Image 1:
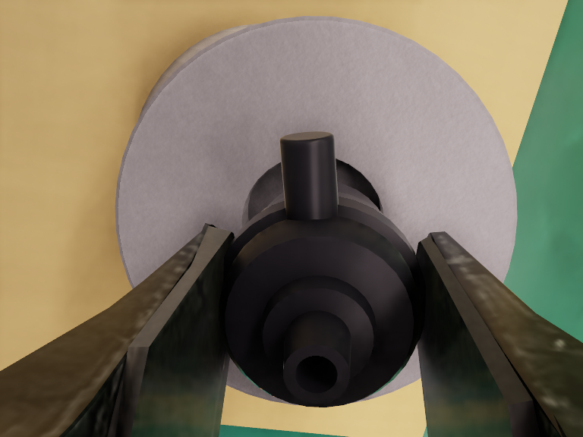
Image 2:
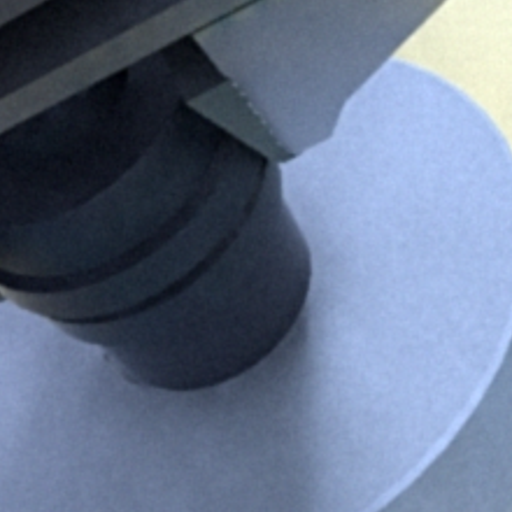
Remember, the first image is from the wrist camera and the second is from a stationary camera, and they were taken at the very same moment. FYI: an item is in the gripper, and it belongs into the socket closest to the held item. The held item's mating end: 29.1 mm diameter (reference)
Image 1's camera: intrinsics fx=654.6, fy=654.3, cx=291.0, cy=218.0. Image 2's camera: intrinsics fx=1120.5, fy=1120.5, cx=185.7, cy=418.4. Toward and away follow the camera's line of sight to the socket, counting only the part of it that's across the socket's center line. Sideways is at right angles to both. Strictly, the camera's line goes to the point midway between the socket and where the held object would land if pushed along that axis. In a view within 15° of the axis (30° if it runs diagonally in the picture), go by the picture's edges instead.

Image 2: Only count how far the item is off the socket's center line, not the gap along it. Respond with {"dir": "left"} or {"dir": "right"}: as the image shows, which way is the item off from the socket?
{"dir": "right"}
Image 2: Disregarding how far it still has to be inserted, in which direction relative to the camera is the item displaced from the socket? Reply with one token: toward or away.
toward
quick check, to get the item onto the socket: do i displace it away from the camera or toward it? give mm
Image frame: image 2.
away from the camera, 4 mm
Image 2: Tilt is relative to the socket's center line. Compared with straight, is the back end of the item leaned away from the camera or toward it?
Toward the camera
